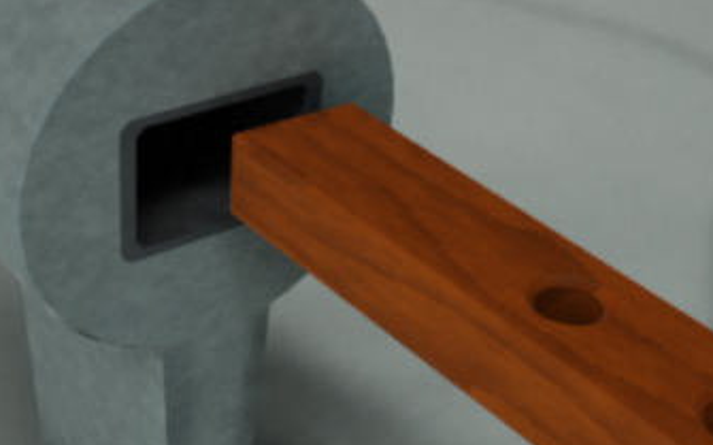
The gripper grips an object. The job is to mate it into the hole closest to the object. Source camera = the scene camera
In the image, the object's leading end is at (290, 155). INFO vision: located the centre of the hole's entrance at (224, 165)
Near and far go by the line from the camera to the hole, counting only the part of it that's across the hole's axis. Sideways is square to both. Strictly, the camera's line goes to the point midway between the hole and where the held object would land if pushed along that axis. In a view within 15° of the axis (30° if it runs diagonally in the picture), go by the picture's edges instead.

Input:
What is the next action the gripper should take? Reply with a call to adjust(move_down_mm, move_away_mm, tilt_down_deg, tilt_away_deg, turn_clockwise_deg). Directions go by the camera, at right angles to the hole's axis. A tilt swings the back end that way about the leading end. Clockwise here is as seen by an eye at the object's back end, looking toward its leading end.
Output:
adjust(5.3, -2.9, 3, 2, -2)
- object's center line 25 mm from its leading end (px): (440, 260)
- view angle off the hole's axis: 46°
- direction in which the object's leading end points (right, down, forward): [-0.70, -0.42, 0.58]
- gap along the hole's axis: 3.6 mm
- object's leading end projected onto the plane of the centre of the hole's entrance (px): (271, 140)
